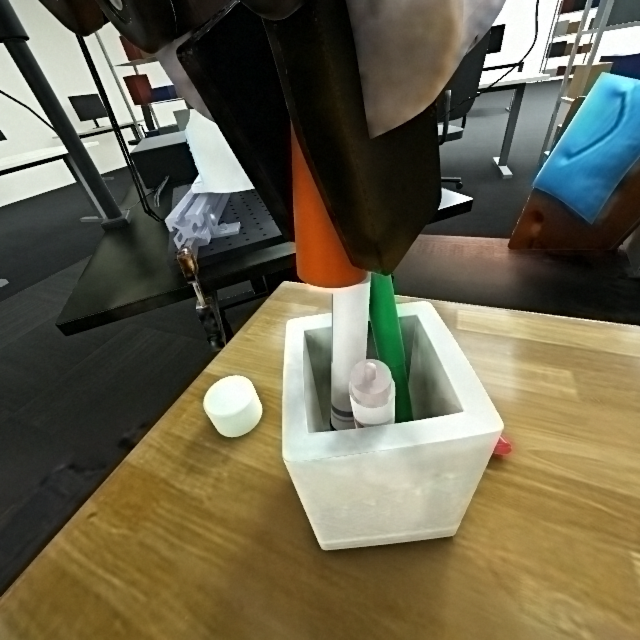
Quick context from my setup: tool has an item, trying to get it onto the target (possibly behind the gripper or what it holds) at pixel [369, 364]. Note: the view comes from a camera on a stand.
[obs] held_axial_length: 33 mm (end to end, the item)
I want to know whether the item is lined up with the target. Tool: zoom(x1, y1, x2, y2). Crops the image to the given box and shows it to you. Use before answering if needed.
zoom(270, 220, 500, 450)
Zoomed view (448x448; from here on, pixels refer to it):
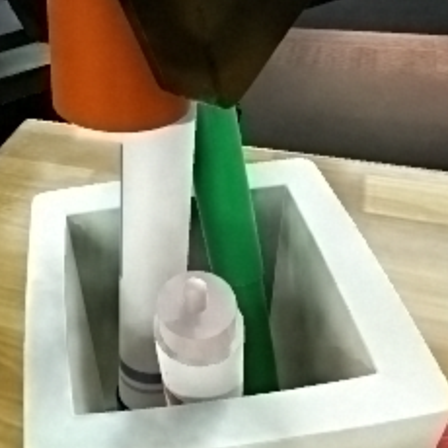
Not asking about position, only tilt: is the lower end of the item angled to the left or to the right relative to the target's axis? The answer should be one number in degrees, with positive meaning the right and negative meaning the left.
-6
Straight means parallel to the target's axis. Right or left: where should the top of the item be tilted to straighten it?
left
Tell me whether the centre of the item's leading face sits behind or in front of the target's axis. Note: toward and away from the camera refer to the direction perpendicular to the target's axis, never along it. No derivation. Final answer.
Behind
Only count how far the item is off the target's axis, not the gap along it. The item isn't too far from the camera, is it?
Yes, it is.
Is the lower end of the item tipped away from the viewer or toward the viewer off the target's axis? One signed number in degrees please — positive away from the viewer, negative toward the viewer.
-7
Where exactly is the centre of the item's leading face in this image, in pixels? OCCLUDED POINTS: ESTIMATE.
(122, 102)
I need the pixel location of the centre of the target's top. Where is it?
(194, 282)
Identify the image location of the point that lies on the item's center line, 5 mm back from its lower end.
(122, 60)
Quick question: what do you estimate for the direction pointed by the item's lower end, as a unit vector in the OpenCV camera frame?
[0.01, 0.84, 0.55]
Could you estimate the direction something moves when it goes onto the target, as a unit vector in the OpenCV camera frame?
[0.13, 0.77, 0.63]
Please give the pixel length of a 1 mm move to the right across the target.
7.0
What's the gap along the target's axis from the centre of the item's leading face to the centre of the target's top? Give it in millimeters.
30.3 mm
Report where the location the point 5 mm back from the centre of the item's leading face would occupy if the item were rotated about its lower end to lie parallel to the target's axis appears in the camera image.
(117, 62)
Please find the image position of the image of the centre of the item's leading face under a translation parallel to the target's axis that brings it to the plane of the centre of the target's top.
(142, 280)
